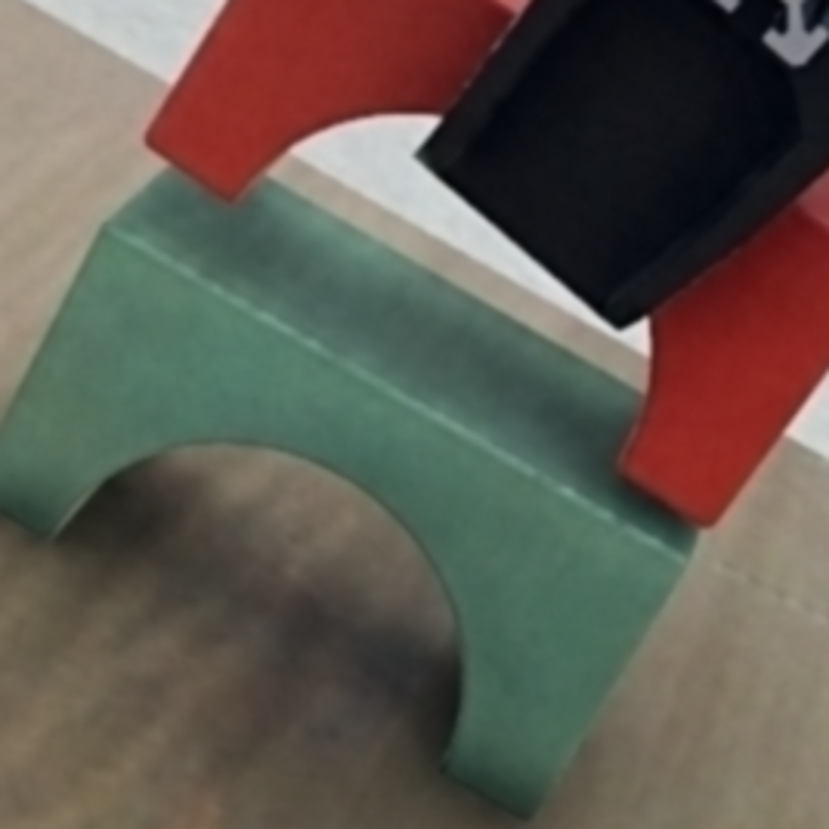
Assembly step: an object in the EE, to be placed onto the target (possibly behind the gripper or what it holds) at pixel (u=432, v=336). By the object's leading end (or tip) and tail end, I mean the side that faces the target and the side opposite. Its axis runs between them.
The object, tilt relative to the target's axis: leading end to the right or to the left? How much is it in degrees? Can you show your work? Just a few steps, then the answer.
Leading end at [460, 285]
10 mm back along its center line: [517, 200]
If it were straight, that would be at [510, 194]
The difference has a component of 8.8 px to the right
At about 11.16 px/mm, that's 8.8 / 11.16 = 0.8 mm
Its tail end leans asin(0.8 / 10) = 5° that way, so its leading end points to the left
=> Left, 5°
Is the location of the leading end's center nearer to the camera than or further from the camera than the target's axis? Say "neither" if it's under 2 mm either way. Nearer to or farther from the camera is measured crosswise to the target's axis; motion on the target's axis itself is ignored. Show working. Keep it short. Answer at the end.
Leading end at [460, 285], target at [432, 336]
Gap along the axis ≈ 5.7 mm
Pushed straight on, it lands at [431, 336]
Its miss has a component of 0.3 px nearer to the camera
Scale that way ≈ 4.12 px/mm
Offset = 0.3 / 4.12 = 0.1 mm
=> neither
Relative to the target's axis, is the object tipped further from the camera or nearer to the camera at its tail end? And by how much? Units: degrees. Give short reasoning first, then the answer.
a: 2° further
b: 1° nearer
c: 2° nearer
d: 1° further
If it were straight, the object would be seen about 69° from end-on
It's seen about 67° from end-on
Its tail end leans 69 - 67 = 2° nearer to the camera, so its leading end points further from the camera
=> c
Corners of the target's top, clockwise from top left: [98, 218], [197, 130], [739, 444], [693, 564]
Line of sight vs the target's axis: 68°
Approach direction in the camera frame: [-0.45, 0.83, 0.33]
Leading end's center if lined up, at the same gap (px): [460, 285]
